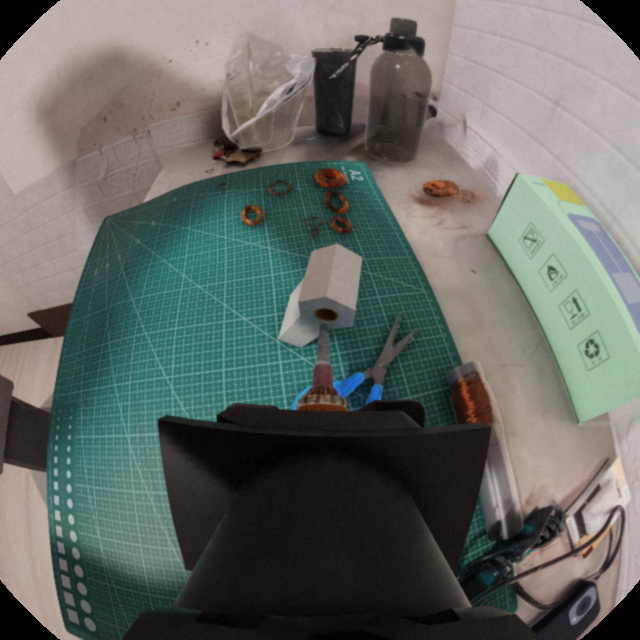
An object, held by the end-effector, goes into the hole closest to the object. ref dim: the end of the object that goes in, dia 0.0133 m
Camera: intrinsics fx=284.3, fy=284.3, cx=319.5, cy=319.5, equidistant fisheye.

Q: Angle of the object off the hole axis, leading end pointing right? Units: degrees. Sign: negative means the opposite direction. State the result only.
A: -9
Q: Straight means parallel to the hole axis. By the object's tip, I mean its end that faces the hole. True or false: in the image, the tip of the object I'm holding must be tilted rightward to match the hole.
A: True
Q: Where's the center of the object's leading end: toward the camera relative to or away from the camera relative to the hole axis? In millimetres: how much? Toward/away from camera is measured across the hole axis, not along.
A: Away, 6 mm
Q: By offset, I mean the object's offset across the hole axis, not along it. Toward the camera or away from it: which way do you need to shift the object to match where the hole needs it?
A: Toward
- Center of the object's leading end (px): (323, 324)
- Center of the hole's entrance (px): (326, 314)
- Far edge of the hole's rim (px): (325, 319)
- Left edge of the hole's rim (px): (316, 312)
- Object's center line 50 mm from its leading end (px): (322, 394)
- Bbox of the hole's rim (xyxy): [316, 309, 336, 320]
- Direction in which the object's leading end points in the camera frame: [0.02, -0.87, 0.50]
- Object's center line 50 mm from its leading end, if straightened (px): (309, 392)
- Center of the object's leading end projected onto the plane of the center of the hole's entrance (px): (325, 318)
